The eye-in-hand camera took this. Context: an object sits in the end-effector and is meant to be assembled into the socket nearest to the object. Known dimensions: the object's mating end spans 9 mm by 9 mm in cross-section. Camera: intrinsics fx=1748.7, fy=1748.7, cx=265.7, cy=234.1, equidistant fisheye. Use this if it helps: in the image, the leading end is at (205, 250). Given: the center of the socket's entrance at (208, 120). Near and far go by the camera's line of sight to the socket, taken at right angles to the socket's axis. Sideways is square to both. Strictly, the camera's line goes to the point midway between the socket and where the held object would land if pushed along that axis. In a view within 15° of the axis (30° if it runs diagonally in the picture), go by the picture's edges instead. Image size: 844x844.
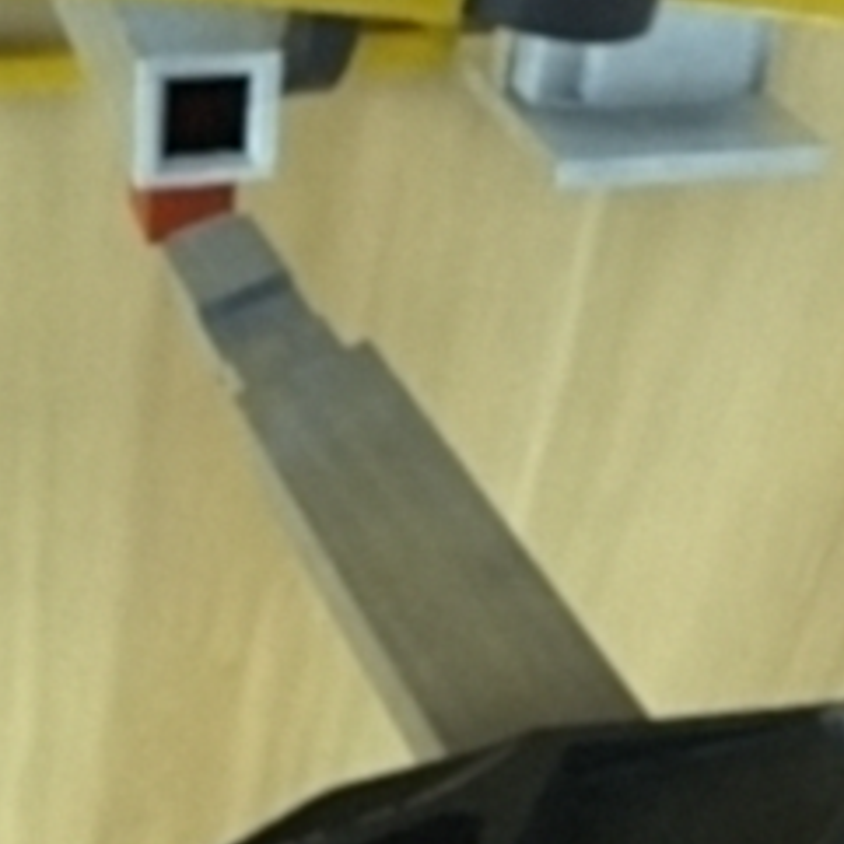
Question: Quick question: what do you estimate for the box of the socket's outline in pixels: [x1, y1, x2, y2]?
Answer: [158, 72, 259, 168]
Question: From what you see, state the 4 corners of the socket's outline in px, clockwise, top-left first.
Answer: (161, 78), (259, 72), (253, 160), (158, 168)
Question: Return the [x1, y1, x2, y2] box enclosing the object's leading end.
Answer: [159, 204, 249, 295]
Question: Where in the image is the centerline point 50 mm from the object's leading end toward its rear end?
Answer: (410, 566)
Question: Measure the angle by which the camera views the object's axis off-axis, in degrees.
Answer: 33 degrees
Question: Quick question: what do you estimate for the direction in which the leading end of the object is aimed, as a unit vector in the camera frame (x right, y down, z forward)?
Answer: [-0.32, -0.45, 0.83]
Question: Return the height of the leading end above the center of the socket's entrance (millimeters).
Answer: 18 mm
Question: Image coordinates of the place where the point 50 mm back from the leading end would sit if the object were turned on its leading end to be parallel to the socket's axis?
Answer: (373, 592)
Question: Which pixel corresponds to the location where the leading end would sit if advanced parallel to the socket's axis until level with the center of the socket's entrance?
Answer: (162, 164)
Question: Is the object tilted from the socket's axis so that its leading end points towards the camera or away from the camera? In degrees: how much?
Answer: away, 1 degree
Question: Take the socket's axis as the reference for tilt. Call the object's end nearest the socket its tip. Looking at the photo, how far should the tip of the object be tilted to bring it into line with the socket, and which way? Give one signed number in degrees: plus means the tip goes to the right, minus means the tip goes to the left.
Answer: 4°
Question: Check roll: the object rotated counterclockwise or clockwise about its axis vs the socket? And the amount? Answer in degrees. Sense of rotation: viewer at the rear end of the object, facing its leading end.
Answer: counterclockwise, 17 degrees
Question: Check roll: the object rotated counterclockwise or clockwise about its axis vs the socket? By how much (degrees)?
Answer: counterclockwise, 17 degrees
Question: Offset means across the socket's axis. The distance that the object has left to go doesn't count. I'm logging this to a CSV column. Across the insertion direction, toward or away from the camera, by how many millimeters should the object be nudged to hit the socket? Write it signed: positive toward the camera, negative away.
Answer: 2
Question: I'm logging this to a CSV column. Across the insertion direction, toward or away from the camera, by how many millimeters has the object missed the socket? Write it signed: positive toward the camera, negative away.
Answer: -2
